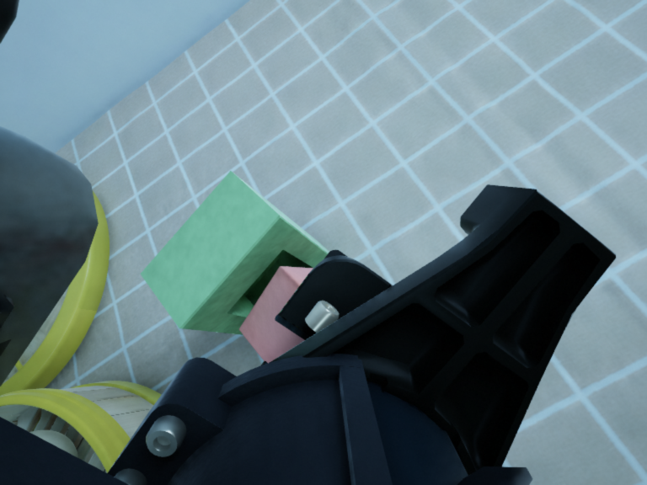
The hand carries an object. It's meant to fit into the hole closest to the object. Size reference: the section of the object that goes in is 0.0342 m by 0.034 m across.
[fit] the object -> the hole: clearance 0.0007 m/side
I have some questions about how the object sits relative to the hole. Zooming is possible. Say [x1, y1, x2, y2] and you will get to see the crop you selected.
[190, 160, 380, 350]
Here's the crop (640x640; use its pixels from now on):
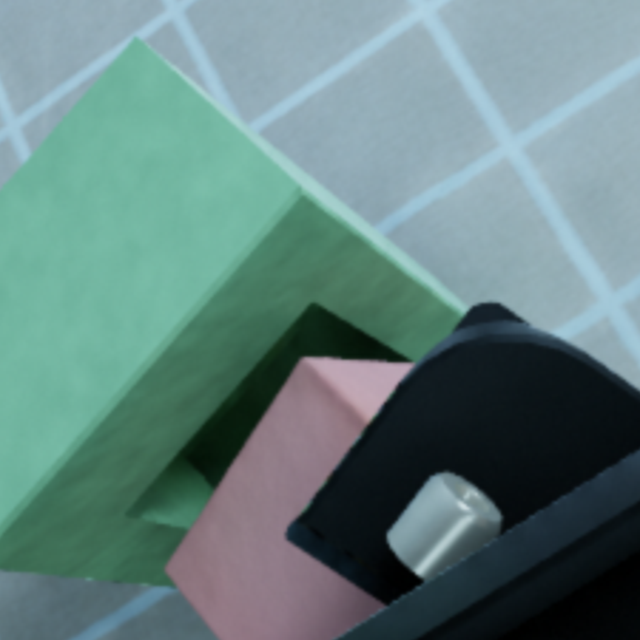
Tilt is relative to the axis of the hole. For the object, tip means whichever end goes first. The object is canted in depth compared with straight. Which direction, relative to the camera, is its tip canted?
Away from the camera
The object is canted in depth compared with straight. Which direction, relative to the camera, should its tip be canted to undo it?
Toward the camera
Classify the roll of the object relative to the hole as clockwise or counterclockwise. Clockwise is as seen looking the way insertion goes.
Counterclockwise
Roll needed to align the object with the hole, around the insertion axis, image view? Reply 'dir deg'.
cw 15.0
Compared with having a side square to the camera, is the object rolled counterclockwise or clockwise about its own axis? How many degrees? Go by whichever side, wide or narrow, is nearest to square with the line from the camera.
27.1 degrees counterclockwise
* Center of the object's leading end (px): (313, 459)
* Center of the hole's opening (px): (283, 432)
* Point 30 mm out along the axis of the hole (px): (430, 589)
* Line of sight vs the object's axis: 64.1 degrees
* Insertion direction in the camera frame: [-0.67, -0.60, 0.43]
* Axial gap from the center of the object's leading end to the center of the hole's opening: 6.8 mm
